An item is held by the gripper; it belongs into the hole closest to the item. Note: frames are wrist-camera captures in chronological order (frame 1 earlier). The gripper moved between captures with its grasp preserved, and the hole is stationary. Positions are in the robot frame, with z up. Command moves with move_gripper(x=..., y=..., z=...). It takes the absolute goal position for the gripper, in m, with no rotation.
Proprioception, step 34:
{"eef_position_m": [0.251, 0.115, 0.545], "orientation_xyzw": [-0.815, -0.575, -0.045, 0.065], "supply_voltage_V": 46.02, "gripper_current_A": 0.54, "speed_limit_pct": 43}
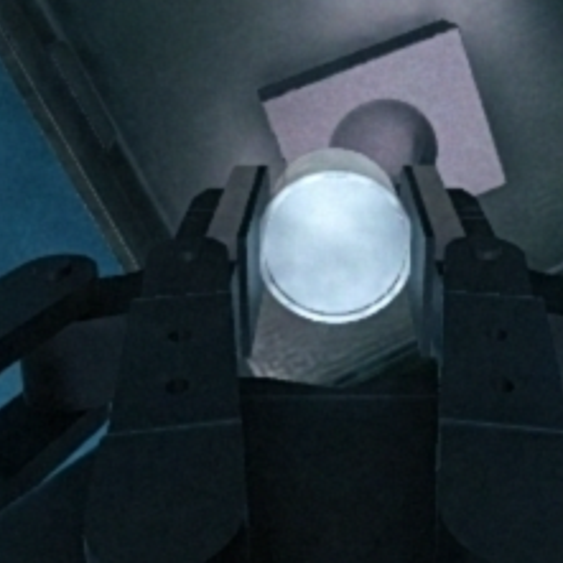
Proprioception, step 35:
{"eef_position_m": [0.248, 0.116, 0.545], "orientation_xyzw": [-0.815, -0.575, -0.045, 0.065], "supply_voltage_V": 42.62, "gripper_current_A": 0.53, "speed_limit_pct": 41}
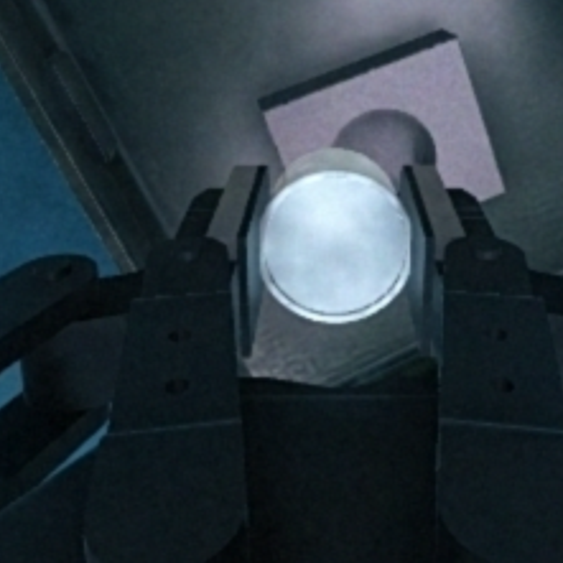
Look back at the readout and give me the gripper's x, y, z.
[0.248, 0.116, 0.545]
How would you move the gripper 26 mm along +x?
move_gripper(x=0.274, y=0.116, z=0.545)
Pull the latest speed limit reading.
41%
